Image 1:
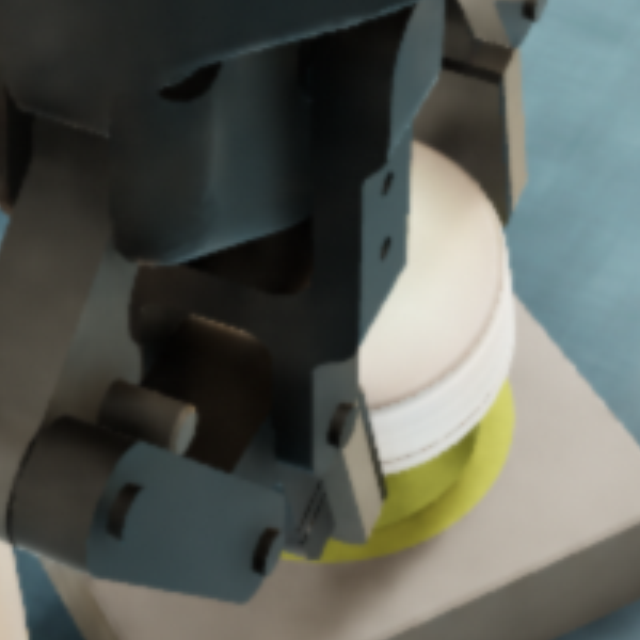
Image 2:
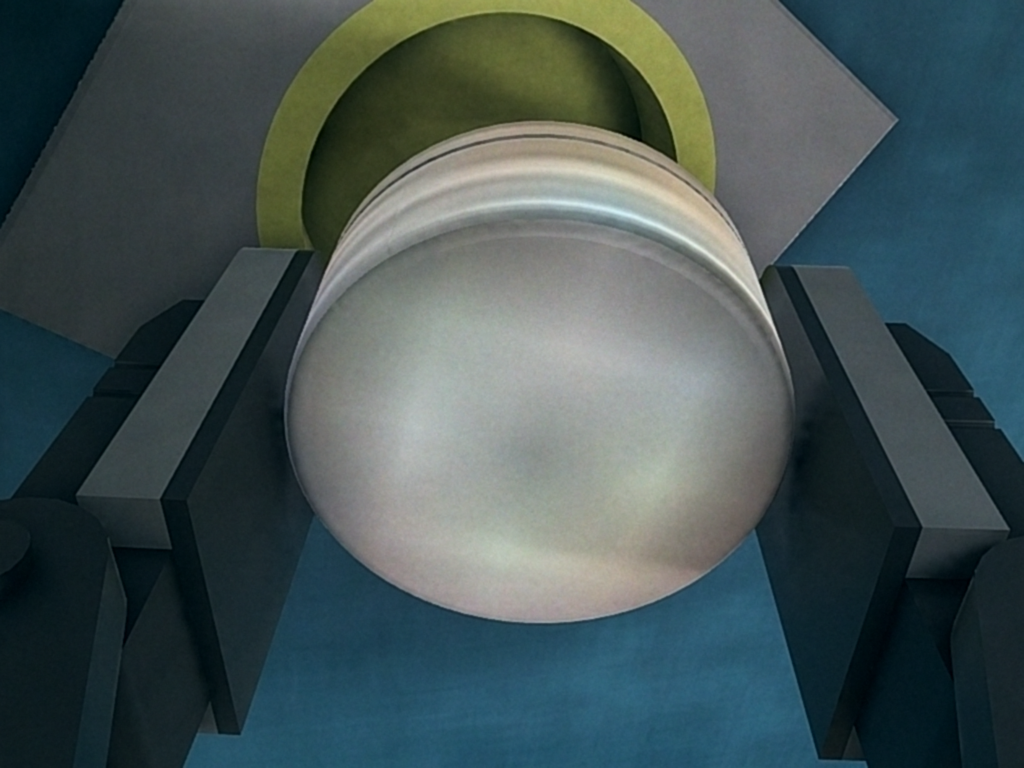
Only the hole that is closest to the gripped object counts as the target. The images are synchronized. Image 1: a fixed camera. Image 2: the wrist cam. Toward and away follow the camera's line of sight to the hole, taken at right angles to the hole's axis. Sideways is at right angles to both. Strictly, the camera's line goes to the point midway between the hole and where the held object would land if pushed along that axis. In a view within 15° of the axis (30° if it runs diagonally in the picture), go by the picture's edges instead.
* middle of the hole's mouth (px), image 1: [325, 409]
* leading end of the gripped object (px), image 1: [354, 333]
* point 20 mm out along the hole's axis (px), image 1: [323, 312]
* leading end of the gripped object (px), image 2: [538, 332]
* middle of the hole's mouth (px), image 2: [497, 215]
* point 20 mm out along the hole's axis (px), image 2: [548, 298]
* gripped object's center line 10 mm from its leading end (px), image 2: [538, 391]
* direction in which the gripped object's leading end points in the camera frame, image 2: [0.03, -0.55, 0.83]
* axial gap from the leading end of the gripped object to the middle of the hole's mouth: 18.2 mm
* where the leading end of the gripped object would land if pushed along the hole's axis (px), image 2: [495, 253]
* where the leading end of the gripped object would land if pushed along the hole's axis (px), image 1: [355, 421]
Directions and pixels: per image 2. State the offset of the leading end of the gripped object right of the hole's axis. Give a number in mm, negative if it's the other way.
-2.3
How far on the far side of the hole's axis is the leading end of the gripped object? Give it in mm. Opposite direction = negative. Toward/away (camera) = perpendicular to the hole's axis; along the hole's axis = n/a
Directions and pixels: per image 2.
3.8
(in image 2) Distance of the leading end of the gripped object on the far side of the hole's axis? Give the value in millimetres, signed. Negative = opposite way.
3.8
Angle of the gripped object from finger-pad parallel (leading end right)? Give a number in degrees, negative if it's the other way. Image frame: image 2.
0
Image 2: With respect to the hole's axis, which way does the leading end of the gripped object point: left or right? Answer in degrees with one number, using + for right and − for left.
14
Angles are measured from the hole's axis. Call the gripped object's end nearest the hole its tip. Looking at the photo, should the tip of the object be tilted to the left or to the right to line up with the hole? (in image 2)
To the left.
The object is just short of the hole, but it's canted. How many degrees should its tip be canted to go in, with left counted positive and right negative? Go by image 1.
+5°
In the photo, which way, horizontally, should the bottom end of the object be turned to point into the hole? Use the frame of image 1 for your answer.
Left
